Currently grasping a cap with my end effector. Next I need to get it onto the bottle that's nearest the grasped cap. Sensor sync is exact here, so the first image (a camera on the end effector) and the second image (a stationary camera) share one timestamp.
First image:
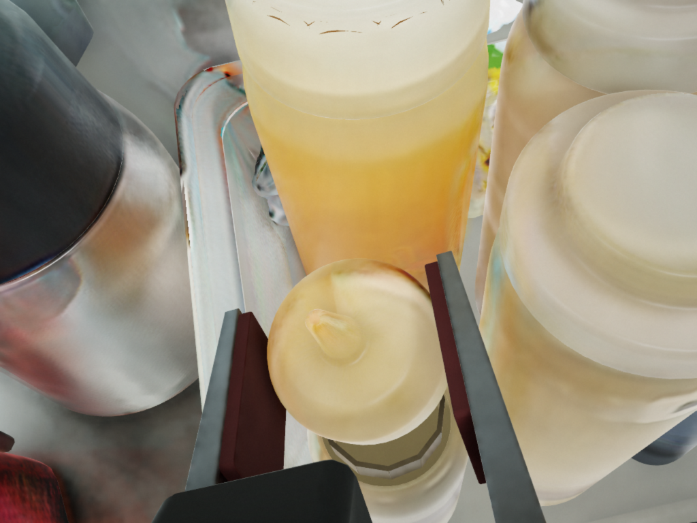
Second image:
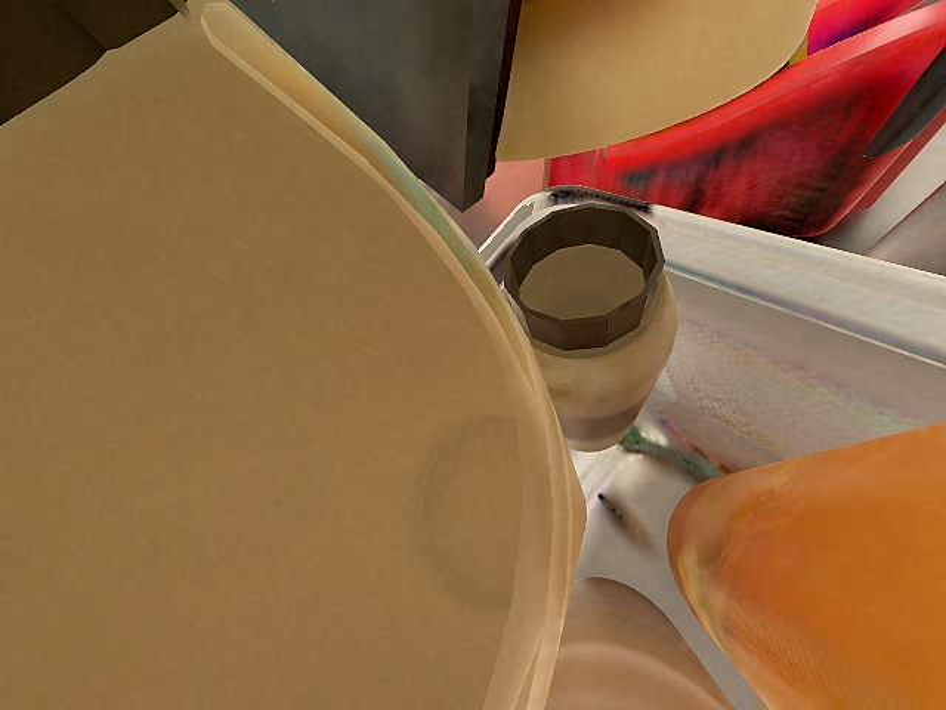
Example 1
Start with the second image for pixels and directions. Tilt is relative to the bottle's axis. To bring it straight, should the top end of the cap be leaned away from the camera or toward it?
Lean it 13.0 degrees toward the camera.
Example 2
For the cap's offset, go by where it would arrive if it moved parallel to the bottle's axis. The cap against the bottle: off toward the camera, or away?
toward the camera
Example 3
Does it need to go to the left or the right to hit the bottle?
left
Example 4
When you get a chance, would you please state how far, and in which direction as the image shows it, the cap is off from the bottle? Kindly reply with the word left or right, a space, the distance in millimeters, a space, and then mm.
right 2.8 mm
